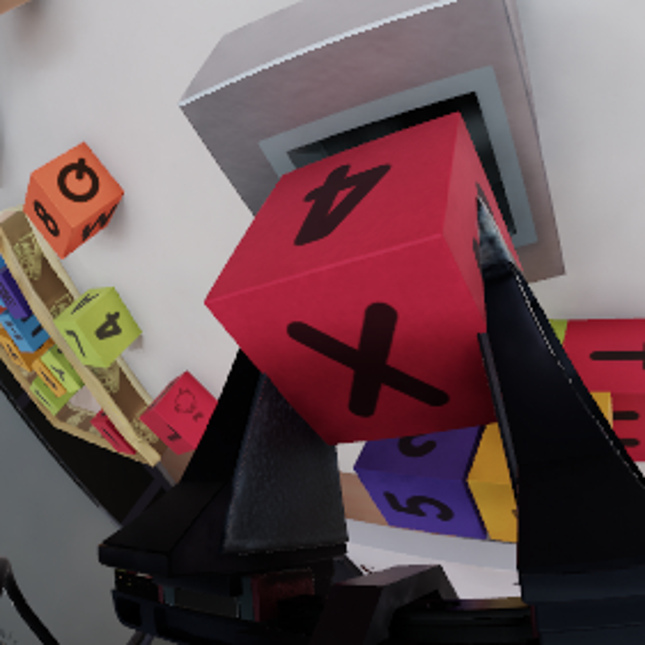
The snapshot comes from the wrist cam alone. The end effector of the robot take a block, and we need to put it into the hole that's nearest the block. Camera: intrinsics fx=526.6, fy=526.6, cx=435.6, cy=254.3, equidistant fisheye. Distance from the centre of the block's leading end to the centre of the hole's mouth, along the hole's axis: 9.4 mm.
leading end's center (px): [405, 222]
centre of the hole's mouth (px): [409, 194]
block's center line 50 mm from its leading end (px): [370, 367]
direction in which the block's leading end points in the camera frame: [0.09, -0.61, 0.79]
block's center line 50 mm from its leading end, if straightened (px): [412, 388]
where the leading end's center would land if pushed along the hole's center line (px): [404, 200]

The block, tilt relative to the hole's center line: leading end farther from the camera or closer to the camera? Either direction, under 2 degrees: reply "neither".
farther

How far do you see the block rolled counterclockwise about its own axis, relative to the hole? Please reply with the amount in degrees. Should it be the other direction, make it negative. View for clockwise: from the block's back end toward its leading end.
5

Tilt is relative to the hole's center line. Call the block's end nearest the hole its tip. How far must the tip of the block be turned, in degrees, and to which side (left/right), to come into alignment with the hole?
9 degrees, left

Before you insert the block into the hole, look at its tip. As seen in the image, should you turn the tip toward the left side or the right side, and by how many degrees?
The left side, 9 degrees

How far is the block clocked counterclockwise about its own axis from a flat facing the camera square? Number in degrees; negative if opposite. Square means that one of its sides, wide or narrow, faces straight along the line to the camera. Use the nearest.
36

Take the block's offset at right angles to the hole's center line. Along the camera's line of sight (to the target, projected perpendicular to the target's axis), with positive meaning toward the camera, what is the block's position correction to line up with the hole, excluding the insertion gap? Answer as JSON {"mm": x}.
{"mm": 1.8}
